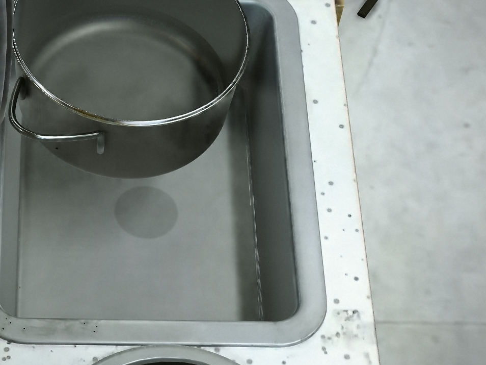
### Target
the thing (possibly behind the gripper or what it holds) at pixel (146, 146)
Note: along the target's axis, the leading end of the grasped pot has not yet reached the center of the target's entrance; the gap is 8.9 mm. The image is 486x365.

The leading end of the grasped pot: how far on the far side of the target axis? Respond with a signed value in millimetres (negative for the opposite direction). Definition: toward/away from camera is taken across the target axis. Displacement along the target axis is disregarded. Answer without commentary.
22.4

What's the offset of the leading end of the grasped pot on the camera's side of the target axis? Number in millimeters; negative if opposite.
-22.4

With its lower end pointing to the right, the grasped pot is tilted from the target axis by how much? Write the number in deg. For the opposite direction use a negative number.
0
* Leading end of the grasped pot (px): (122, 101)
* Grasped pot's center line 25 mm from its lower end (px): (125, 73)
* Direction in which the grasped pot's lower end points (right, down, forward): [-0.15, 0.58, 0.80]
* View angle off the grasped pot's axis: 39°
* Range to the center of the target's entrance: 88.8 cm
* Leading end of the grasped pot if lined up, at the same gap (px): (147, 136)
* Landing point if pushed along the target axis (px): (121, 111)
